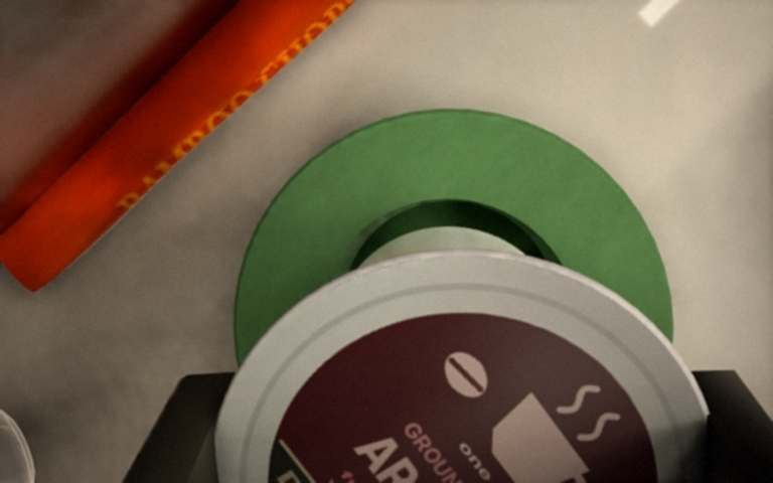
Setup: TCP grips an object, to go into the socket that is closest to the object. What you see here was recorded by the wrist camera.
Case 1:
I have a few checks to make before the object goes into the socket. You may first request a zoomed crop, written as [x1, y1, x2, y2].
[220, 23, 680, 483]
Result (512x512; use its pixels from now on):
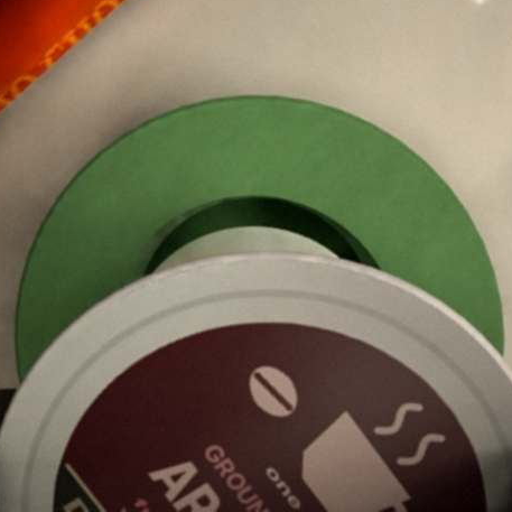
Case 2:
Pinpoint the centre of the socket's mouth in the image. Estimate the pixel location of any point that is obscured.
[251, 341]
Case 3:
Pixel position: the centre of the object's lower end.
[251, 346]
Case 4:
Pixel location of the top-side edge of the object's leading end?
[253, 224]
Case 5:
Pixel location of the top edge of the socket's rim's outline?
[252, 195]
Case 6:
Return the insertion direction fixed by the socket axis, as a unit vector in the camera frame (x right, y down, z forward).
[0.10, -0.04, 0.99]
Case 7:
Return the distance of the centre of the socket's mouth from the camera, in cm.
11.8 cm
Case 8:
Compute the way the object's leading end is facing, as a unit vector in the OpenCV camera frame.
[0.05, -0.24, 0.97]
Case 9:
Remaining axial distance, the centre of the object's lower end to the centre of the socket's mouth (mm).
Can't tell exactly from nearly end-on: probably 0 to 9 mm. A side view would settle it.
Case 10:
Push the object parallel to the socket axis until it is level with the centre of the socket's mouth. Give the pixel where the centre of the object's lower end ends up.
[252, 341]
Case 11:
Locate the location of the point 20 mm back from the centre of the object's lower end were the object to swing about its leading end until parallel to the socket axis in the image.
[249, 375]
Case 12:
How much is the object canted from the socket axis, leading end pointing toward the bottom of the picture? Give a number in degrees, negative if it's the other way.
-11
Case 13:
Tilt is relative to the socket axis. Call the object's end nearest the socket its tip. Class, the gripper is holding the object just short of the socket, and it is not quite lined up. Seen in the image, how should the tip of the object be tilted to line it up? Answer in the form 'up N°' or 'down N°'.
down 11°
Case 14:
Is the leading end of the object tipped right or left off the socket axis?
Left
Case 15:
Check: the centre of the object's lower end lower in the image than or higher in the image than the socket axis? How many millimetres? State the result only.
0.1 mm lower
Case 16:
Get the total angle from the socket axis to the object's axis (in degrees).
12
